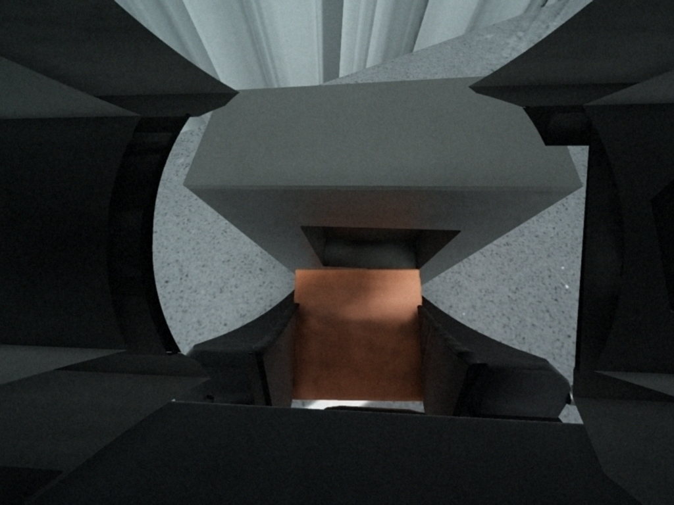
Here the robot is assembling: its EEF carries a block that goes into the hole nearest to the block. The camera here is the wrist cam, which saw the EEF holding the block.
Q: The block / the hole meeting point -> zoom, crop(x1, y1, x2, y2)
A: crop(260, 160, 540, 440)
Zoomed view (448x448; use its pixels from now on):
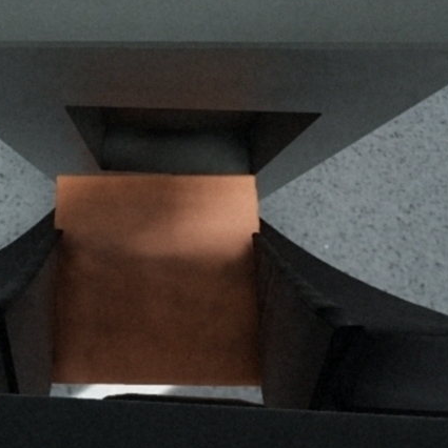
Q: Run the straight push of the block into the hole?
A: No. Tilt the block's back end 4° left and 7° towards the camera, pivoting on its leading end. Twist it 4° counterclockwise, as seen from its back end. Shift the block 10.2 mm right and 21.4 mm towards the camera. Then push it straight in.
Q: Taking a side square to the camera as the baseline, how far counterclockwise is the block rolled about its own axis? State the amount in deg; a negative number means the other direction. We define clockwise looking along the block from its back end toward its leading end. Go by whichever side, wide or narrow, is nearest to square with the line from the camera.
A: -3
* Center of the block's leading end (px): [150, 185]
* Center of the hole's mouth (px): [179, 150]
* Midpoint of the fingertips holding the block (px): [151, 222]
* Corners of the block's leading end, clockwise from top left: [55, 174], [256, 174], [210, 192], [84, 191]
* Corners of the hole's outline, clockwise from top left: [63, 105], [324, 112], [251, 178], [101, 170]
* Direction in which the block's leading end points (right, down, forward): [0.00, -0.97, 0.22]
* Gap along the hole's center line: 7.8 mm
